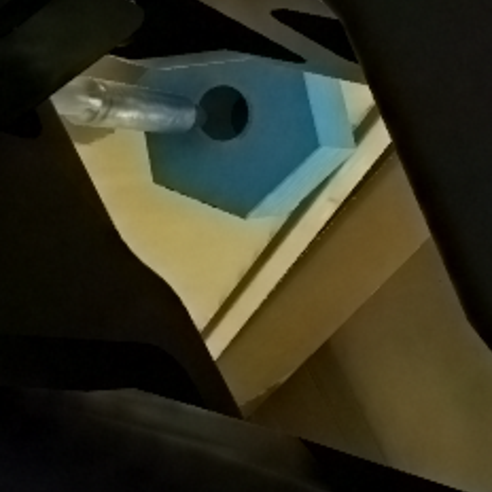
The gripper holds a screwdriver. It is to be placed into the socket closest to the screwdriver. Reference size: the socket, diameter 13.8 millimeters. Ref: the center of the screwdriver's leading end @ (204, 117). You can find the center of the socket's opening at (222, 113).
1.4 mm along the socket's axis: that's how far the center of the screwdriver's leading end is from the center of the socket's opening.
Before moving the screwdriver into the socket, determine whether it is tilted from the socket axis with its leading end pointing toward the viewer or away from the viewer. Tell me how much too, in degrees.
Away, 1 deg
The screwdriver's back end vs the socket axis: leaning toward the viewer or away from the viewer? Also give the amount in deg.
Toward, 1 deg
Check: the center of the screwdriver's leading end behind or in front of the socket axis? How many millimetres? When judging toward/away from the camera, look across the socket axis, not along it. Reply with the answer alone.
Behind, 4.1 mm
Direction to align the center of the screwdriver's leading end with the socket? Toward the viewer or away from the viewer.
Toward
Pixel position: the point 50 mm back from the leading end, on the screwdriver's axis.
(105, 103)
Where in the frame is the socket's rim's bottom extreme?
(219, 140)
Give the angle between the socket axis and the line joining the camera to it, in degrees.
23 deg
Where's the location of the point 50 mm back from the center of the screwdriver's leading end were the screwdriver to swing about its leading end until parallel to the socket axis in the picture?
(103, 105)
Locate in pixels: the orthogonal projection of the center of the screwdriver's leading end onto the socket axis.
(220, 112)
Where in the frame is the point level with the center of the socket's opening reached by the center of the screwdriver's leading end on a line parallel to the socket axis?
(206, 117)
